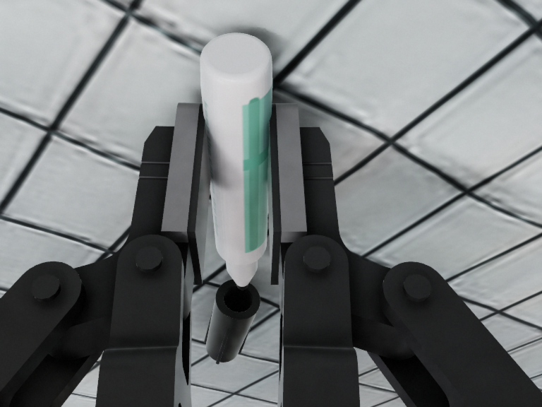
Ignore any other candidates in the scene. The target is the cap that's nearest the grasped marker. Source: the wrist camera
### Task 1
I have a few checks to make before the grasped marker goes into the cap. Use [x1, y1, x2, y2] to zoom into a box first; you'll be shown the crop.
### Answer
[170, 220, 280, 330]
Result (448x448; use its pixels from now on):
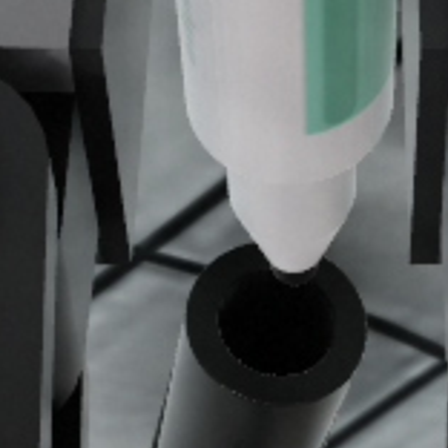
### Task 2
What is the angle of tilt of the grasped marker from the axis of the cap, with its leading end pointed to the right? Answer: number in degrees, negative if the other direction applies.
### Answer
8.9
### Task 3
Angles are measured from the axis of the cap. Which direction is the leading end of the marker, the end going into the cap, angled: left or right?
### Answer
right
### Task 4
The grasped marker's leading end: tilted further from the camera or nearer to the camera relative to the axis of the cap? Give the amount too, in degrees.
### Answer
Further, 4.3°
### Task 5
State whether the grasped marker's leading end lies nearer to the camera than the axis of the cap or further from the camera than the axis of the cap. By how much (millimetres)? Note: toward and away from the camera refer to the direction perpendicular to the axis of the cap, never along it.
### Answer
Further, 0.1 mm
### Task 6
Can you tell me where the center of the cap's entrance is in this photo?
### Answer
[277, 320]
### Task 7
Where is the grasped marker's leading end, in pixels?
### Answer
[294, 264]
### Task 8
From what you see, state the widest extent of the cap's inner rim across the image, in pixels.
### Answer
118 px
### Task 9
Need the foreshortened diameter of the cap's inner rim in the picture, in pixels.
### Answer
105 px
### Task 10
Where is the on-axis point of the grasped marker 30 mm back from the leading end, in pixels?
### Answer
[289, 76]
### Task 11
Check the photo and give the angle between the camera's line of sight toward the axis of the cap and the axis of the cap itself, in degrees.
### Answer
28.6°
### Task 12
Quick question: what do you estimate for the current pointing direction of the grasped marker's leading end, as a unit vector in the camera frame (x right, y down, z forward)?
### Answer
[-0.02, 0.56, 0.82]
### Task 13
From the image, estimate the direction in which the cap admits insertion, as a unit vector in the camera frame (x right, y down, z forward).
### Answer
[-0.19, 0.58, 0.79]
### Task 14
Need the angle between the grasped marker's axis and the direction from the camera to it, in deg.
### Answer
27.0°
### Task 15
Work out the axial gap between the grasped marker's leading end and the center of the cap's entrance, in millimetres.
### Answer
9.9 mm
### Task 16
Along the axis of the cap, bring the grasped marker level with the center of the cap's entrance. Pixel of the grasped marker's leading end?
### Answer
[276, 319]
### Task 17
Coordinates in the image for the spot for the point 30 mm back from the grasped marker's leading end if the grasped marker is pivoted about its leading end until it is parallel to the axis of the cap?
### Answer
[358, 69]
